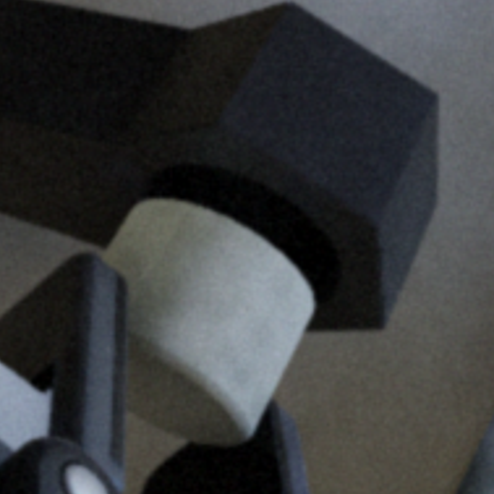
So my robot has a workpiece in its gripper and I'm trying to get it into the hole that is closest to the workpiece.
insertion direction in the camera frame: [0.45, -0.69, 0.57]
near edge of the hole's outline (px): (267, 186)
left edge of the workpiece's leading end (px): (129, 213)
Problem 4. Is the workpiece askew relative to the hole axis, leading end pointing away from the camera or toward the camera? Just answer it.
toward
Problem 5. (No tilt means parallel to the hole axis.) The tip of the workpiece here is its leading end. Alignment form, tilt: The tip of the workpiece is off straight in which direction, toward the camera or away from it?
The tip is off straight by 5.2° toward the camera.
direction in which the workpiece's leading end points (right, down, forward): [0.47, -0.73, 0.49]
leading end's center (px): (219, 264)
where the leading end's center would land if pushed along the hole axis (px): (250, 207)
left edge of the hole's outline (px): (143, 187)
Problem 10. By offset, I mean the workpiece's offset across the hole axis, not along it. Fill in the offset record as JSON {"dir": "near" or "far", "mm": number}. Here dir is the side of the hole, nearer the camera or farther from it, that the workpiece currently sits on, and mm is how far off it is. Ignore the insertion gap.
{"dir": "near", "mm": 8.7}
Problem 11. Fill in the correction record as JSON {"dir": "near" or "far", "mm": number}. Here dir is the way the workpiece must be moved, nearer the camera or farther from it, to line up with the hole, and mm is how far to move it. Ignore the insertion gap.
{"dir": "far", "mm": 8.7}
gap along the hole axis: 9.7 mm
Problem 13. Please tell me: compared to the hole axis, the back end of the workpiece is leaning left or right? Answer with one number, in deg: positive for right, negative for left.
-0.5
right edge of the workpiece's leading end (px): (310, 316)
